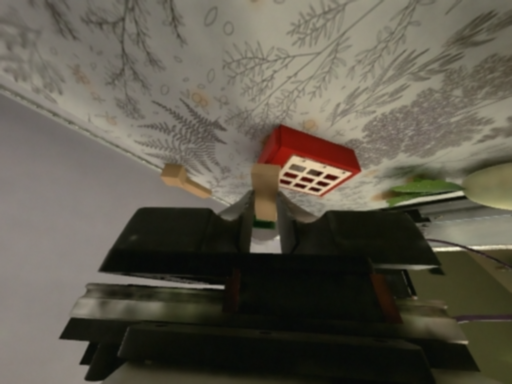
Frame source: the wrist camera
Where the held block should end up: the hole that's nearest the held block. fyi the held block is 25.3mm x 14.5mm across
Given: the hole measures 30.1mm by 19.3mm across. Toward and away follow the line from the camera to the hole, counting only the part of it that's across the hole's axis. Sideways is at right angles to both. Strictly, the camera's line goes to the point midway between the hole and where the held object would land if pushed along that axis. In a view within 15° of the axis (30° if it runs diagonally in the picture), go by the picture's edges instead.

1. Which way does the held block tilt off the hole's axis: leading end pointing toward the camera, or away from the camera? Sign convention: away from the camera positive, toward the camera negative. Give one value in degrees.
-9
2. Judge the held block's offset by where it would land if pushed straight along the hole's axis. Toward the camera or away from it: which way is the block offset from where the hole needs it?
Toward
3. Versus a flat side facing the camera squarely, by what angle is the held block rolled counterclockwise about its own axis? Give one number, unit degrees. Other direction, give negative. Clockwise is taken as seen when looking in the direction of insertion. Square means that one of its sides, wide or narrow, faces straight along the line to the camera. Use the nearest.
-11
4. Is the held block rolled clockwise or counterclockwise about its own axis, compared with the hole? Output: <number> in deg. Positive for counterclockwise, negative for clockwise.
-10
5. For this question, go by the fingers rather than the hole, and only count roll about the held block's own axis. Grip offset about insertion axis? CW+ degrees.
+10°
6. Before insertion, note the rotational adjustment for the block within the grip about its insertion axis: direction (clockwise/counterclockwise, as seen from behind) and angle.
Counterclockwise, 10°
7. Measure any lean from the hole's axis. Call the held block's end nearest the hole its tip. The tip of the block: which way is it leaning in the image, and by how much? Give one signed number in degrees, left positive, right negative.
-13°
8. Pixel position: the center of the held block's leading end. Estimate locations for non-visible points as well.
(266, 215)
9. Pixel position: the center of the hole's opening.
(263, 221)
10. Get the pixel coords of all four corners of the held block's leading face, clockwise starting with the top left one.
(258, 209), (277, 212), (276, 222), (255, 218)
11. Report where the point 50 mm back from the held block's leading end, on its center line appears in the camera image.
(266, 188)
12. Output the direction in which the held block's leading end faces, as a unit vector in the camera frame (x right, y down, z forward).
[0.07, 0.67, 0.74]
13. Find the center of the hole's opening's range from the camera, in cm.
22.6 cm
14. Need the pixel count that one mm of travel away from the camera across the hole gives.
0.6
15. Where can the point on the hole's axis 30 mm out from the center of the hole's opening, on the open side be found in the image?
(266, 214)
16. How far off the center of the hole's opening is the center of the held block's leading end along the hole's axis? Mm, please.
Can't tell exactly from this far: about 27 to 50 mm. A closer look would settle it.
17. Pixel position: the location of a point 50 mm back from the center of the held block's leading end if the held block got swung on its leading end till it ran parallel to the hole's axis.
(274, 197)
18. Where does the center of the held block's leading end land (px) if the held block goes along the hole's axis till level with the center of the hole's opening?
(263, 224)
